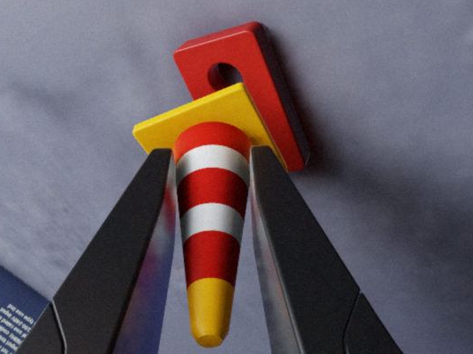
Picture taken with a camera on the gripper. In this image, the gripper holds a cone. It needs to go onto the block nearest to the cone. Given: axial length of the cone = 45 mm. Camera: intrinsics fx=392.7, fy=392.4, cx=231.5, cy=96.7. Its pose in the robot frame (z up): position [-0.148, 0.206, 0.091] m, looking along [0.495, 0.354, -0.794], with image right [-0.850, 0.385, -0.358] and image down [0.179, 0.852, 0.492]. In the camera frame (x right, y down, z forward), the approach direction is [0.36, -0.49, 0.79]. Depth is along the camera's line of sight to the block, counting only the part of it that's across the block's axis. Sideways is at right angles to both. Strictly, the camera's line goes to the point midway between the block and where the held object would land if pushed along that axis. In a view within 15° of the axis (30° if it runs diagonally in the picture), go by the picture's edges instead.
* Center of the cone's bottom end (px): (213, 146)
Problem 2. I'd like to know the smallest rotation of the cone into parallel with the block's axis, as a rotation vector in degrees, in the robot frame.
[10, 20, 0]
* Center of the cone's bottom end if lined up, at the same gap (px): (216, 147)
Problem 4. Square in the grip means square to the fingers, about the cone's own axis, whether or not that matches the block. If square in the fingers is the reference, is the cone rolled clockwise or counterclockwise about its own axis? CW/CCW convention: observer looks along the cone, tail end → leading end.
Counterclockwise
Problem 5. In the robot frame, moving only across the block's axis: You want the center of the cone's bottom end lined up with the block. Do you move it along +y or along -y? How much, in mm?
+y, 0.1 mm
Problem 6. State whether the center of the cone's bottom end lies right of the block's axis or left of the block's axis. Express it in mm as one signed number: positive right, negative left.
-0.5
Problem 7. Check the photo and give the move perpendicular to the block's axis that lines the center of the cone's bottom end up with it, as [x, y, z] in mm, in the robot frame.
[-0.7, 0.1, 0.0]
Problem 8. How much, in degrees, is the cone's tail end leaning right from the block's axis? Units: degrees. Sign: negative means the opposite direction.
20
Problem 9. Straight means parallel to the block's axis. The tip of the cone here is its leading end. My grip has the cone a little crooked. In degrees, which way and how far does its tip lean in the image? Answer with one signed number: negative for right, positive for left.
20°
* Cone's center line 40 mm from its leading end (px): (210, 312)
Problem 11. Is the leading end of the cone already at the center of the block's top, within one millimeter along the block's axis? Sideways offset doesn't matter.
No
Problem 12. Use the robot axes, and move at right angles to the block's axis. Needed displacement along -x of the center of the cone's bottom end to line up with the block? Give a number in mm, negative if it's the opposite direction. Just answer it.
0.7
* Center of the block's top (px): (239, 112)
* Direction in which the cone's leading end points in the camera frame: [-0.03, -0.54, 0.84]
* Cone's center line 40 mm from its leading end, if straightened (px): (115, 294)
